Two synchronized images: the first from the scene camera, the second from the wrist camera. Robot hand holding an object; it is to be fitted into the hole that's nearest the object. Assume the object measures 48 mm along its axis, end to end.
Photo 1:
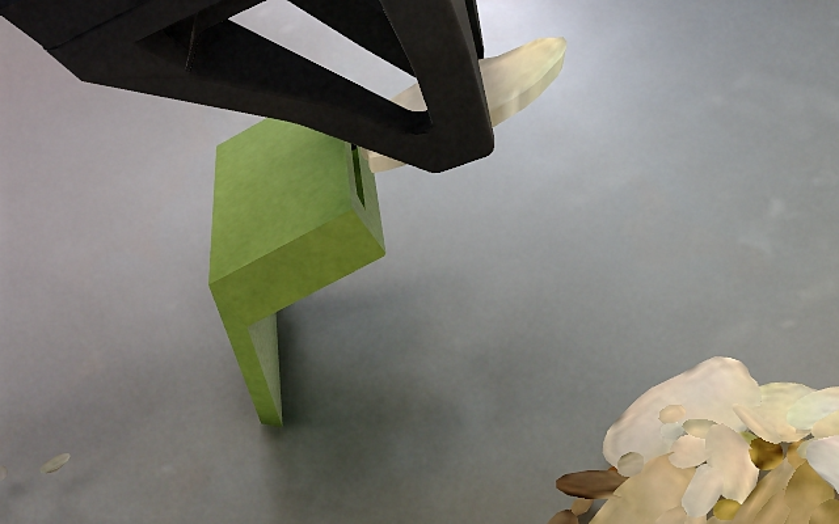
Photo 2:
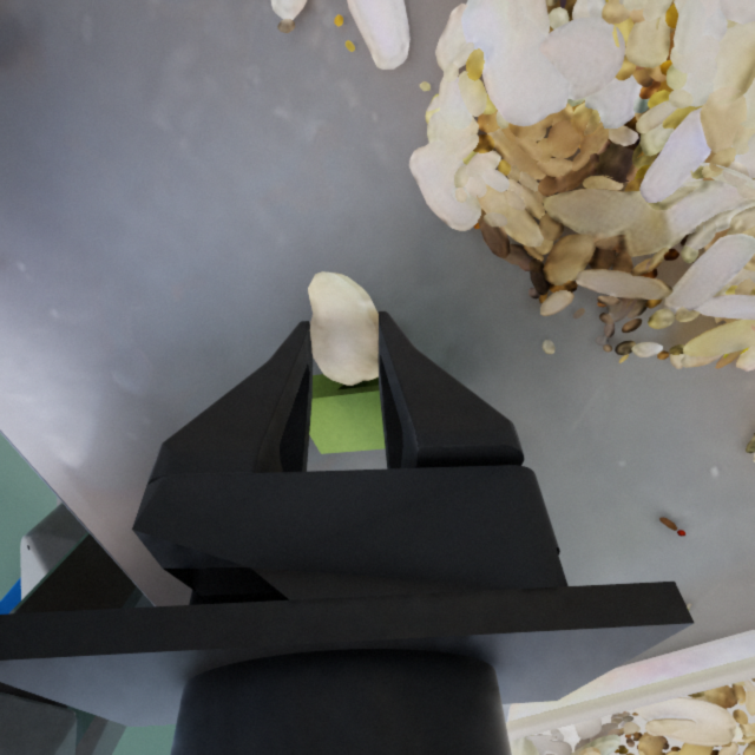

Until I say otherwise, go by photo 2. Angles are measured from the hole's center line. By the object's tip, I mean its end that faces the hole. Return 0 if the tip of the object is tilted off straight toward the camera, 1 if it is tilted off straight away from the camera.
1
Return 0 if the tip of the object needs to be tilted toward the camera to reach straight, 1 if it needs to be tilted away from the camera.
0
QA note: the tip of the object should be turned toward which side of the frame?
Right
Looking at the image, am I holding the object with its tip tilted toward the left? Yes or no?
Yes
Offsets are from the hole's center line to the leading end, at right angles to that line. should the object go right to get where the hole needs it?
yes
